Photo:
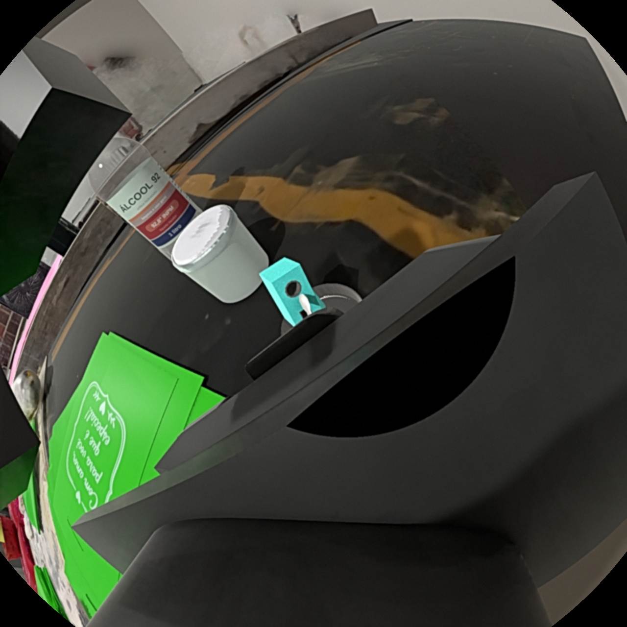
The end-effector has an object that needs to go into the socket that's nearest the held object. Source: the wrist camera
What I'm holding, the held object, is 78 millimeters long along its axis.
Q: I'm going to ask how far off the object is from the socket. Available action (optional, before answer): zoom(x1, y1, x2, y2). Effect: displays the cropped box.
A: zoom(250, 240, 350, 340)
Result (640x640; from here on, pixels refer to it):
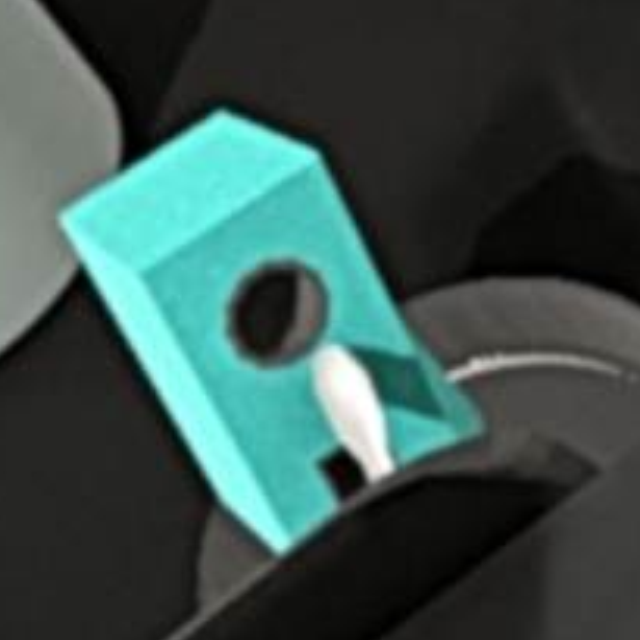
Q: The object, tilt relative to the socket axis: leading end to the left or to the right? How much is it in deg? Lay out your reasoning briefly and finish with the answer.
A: Leading end at [327, 354]
10 mm back along its center line: [356, 416]
If it were straight, that would be at [375, 386]
The difference has a component of 17.4 px to the left
At about 10.27 px/mm, that's 17.4 / 10.27 = 1.7 mm
Its back end leans asin(1.7 / 10) = 10° that way, so its leading end points to the right
Final answer: right, 10°
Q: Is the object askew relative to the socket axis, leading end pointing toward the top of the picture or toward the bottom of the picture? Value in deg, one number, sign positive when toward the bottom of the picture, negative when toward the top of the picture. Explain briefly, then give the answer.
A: Leading end at [327, 354]
10 mm back along its center line: [356, 416]
If it were straight, that would be at [375, 386]
The difference has a component of 29.4 px toward the bottom of the picture
At about 10.65 px/mm, that's 29.4 / 10.65 = 2.8 mm
Its back end leans asin(2.8 / 10) = 16° that way, so its leading end points toward the top of the picture
Final answer: -16
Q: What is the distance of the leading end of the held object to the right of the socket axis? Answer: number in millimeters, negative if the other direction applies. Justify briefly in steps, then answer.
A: Leading end at [327, 354], socket at [278, 314]
Gap along the axis ≈ 0.5 mm
Pushed straight in, it lands at [325, 352]
Its miss has a component of 47.3 px to the right
Scale that way ≈ 9.97 px/mm
Offset = 47.3 / 9.97 = 4.7 mm
Final answer: 4.7
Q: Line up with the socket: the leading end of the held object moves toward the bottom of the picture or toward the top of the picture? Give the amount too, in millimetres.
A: up, 4.4 mm
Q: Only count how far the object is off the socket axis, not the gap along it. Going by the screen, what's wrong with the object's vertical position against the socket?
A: It's low
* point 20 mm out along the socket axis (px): [375, 378]
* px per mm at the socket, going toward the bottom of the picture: 10.5
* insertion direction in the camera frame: [-0.46, -0.34, 0.82]
